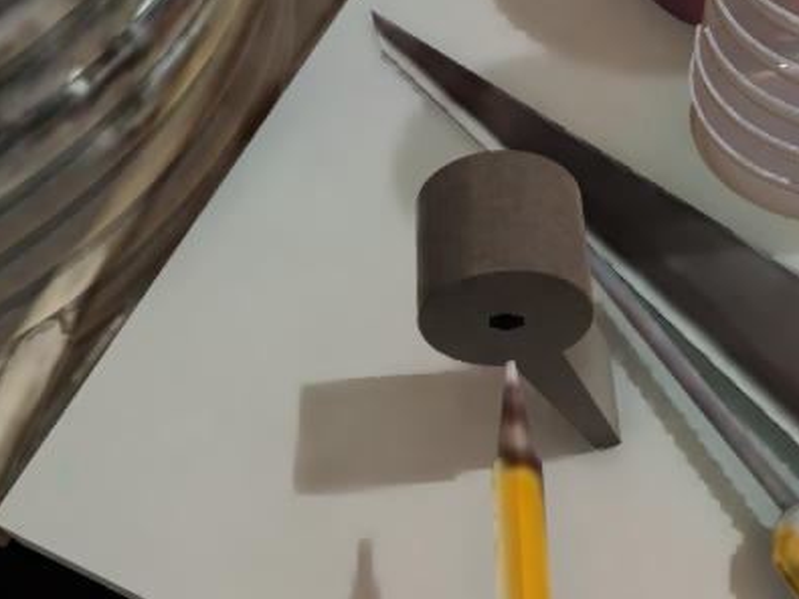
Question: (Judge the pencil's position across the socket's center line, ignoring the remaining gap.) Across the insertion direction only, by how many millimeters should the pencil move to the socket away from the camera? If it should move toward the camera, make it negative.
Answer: +6.0 mm
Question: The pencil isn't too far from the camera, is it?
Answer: No, it isn't.
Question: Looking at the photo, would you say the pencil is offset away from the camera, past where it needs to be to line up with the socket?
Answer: No
